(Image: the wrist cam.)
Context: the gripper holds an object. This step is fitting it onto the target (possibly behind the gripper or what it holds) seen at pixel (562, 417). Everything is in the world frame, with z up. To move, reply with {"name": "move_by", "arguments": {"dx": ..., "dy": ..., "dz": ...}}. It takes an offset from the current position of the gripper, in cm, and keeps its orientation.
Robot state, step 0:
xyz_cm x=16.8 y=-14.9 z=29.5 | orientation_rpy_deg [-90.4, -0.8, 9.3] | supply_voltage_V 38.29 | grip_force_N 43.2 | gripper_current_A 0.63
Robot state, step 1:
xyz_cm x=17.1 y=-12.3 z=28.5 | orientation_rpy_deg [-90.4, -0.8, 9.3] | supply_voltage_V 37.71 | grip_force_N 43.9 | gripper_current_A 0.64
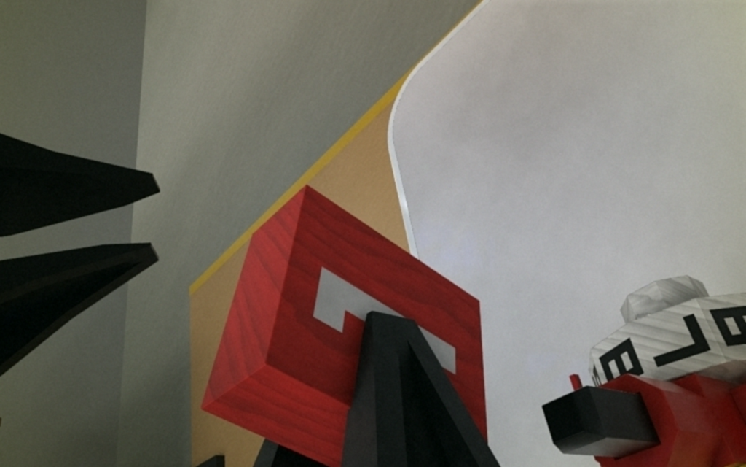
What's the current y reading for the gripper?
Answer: -12.3
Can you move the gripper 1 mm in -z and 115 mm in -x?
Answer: {"name": "move_by", "arguments": {"dx": -11.5, "dy": 0.0, "dz": -0.1}}
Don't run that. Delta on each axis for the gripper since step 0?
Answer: x=0.3 y=2.6 z=-1.0
